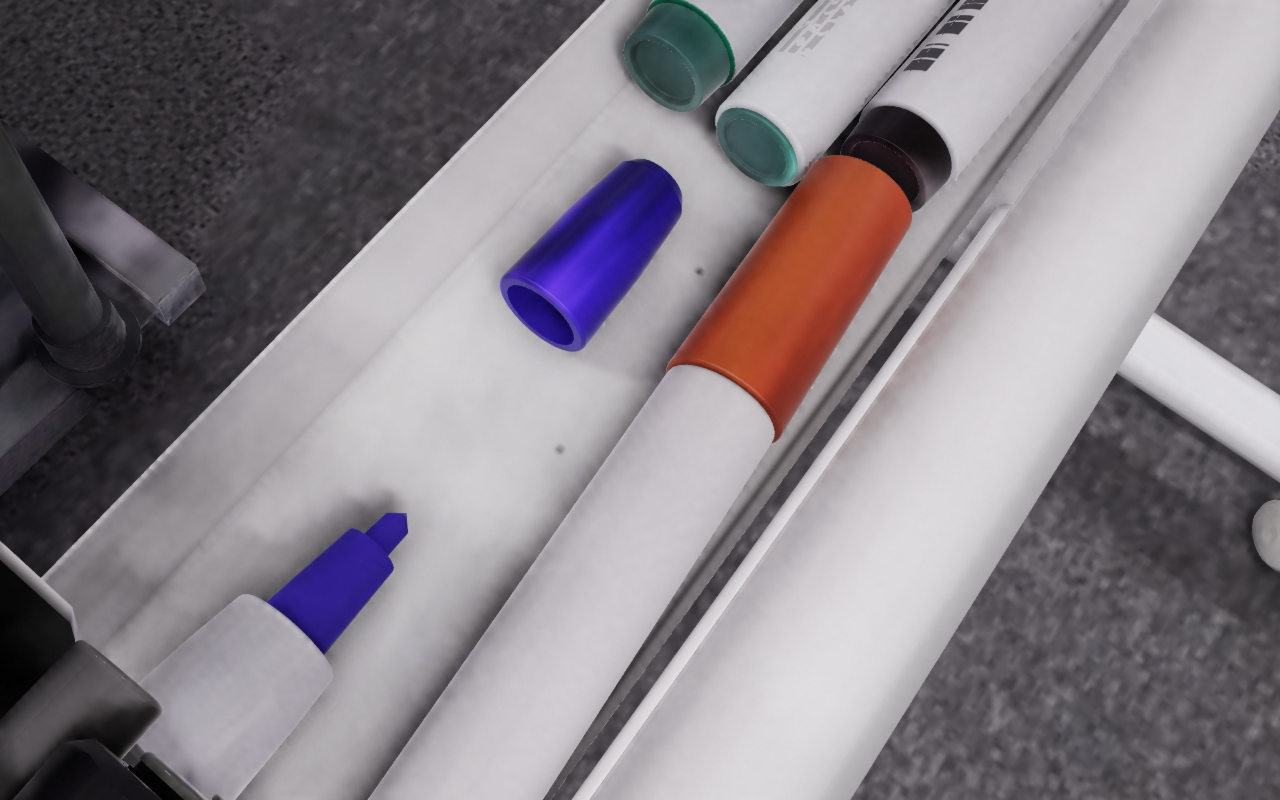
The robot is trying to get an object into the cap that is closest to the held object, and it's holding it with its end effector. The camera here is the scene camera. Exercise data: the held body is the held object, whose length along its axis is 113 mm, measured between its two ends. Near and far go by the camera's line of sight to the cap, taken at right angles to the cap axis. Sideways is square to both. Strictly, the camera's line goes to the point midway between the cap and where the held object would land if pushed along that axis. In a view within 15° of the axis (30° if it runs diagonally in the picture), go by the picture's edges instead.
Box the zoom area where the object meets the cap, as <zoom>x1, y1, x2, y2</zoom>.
<zoom>180, 180, 800, 800</zoom>
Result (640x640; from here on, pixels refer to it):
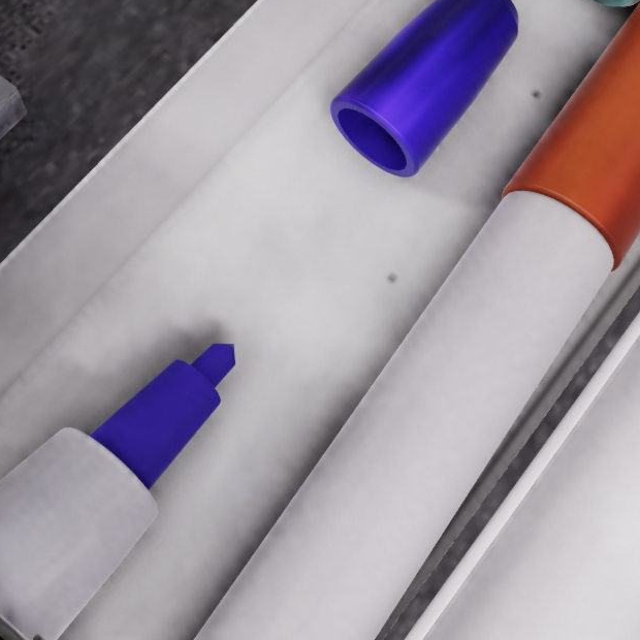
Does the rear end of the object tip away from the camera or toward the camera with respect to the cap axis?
Toward
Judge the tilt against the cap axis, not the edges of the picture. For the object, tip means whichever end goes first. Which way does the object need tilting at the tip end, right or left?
Left
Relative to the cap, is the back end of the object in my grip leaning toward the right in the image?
No
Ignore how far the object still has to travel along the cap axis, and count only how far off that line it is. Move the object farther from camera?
No
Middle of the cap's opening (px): [372, 139]
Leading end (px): [233, 343]
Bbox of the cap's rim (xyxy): [338, 108, 406, 170]
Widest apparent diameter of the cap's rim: 86 px
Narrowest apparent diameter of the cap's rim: 31 px
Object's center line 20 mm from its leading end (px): [123, 457]
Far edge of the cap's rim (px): [362, 151]
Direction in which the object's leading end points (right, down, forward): [0.58, -0.65, 0.50]
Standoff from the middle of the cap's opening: 33 mm
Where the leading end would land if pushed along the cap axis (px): [390, 162]
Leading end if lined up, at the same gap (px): [212, 321]
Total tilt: 9°
